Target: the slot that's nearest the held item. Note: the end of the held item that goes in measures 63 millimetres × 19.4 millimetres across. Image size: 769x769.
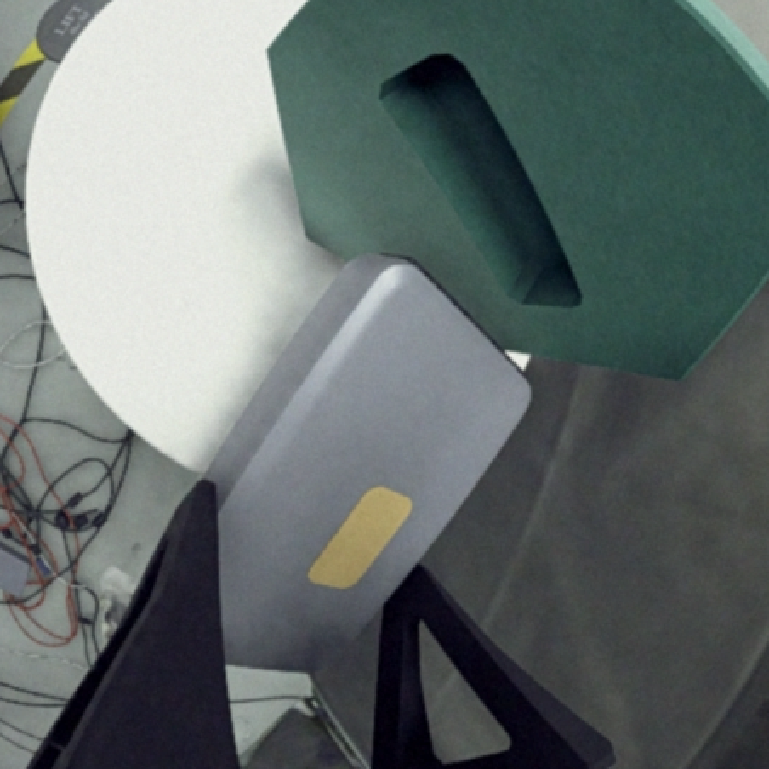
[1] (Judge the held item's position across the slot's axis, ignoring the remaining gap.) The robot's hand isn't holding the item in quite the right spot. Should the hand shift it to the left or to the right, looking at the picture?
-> It should shift it to the left.

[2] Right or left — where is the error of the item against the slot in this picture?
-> Right

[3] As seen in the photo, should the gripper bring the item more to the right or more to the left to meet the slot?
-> It should bring it more to the left.

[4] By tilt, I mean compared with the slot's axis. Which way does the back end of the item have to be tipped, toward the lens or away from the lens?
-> Toward the lens

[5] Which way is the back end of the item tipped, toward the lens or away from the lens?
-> Away from the lens

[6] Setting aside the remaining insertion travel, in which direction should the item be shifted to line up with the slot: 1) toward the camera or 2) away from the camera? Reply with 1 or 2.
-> 1

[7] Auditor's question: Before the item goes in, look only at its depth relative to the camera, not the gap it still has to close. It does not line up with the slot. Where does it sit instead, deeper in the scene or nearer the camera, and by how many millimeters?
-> Deeper in the scene, 24.0 mm
